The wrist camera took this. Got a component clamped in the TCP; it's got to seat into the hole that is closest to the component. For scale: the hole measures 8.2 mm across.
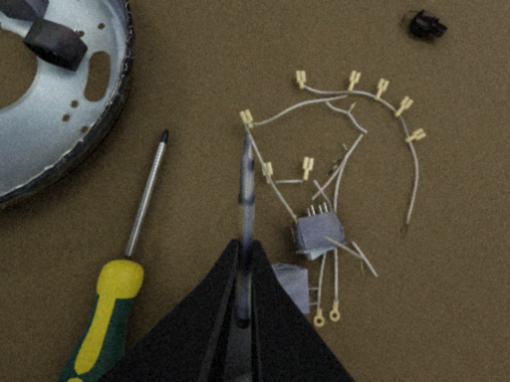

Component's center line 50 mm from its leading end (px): (245, 234)
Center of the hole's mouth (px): (242, 321)
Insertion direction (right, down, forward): [-0.14, 0.91, 0.39]
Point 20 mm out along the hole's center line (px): (247, 292)
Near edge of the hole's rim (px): (241, 328)
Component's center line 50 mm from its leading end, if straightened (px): (257, 234)
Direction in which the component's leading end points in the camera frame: [-0.03, 0.91, 0.41]
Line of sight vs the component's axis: 38°
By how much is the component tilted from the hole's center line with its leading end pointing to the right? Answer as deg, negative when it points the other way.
6
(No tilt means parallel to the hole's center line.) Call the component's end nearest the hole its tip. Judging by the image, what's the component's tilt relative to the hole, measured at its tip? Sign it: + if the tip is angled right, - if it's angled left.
6°
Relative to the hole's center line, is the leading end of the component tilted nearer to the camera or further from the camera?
Further
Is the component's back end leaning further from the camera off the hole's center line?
No
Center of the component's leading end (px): (244, 314)
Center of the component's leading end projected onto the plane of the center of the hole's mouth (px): (243, 316)
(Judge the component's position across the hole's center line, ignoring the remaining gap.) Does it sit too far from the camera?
Yes.
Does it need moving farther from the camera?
No.
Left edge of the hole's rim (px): (234, 319)
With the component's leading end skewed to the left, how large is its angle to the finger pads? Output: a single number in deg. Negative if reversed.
0
